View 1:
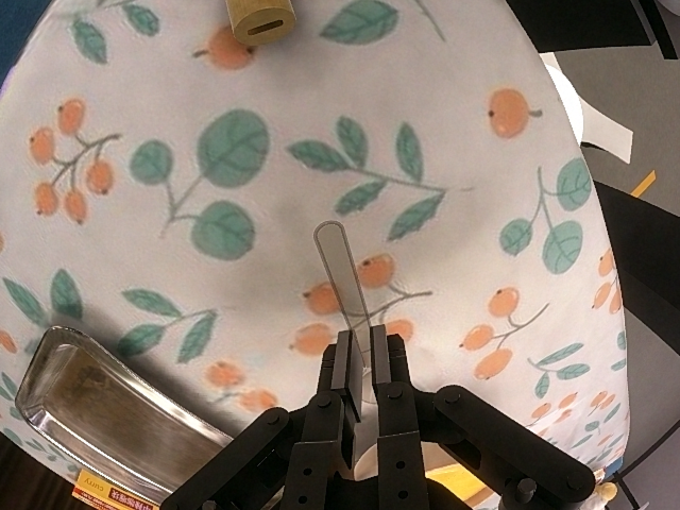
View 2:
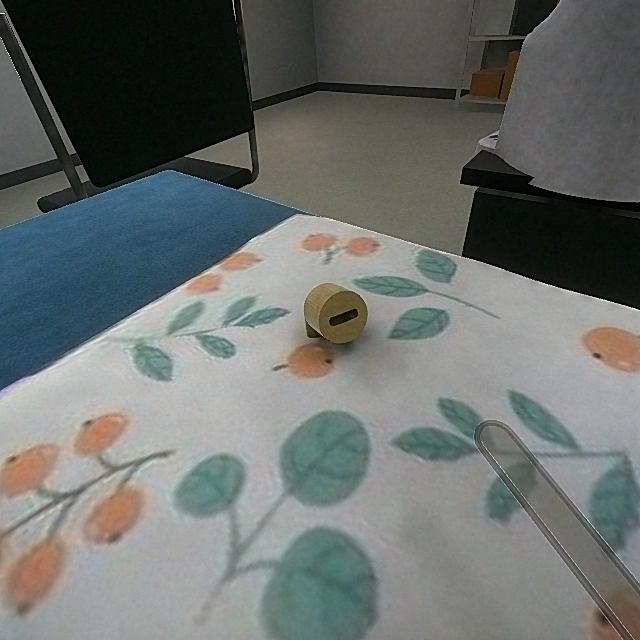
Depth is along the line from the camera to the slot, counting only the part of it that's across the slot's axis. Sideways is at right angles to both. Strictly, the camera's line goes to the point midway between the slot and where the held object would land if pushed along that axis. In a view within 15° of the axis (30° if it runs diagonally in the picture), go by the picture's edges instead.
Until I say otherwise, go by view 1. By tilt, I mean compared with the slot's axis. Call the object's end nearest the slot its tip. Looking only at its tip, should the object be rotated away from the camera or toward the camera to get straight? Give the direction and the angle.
Away from the camera, 33°

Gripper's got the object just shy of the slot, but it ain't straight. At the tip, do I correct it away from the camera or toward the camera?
Away

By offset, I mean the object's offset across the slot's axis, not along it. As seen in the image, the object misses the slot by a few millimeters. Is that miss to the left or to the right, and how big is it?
To the right, 1 mm

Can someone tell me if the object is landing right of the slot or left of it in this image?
It's landing right of it.

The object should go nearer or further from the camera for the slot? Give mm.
Nearer, 7 mm.
